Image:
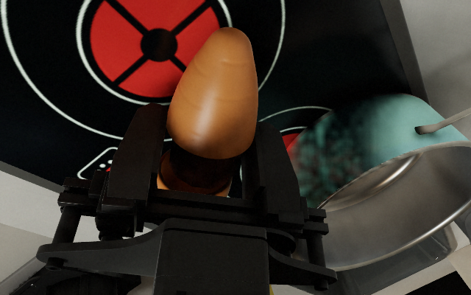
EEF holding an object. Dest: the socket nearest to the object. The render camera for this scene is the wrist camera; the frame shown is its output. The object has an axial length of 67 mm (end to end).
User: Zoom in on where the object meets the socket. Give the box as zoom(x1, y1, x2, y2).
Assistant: zoom(100, 0, 370, 270)
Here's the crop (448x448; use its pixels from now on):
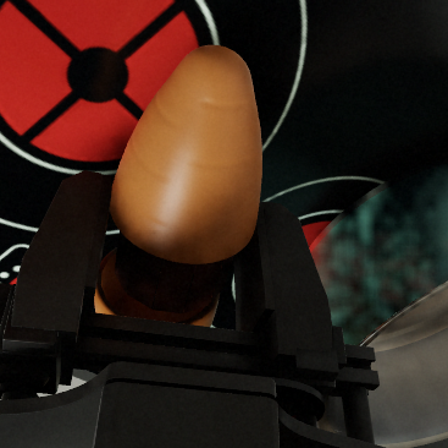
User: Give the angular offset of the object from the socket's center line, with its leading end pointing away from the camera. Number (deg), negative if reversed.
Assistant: 0
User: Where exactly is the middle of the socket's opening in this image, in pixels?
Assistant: [158, 279]
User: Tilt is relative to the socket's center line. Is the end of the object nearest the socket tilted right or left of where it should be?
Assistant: left
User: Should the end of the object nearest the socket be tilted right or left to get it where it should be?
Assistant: right
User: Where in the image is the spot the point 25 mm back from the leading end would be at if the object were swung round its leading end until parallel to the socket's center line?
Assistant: [178, 201]
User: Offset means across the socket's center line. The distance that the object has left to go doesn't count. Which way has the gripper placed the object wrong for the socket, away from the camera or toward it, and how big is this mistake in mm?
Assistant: Toward the camera, 2.4 mm.
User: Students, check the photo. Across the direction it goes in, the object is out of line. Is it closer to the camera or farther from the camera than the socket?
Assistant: Closer
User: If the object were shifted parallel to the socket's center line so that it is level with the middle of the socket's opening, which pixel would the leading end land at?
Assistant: [168, 287]
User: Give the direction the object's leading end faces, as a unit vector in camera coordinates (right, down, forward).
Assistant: [-0.23, 0.70, 0.67]
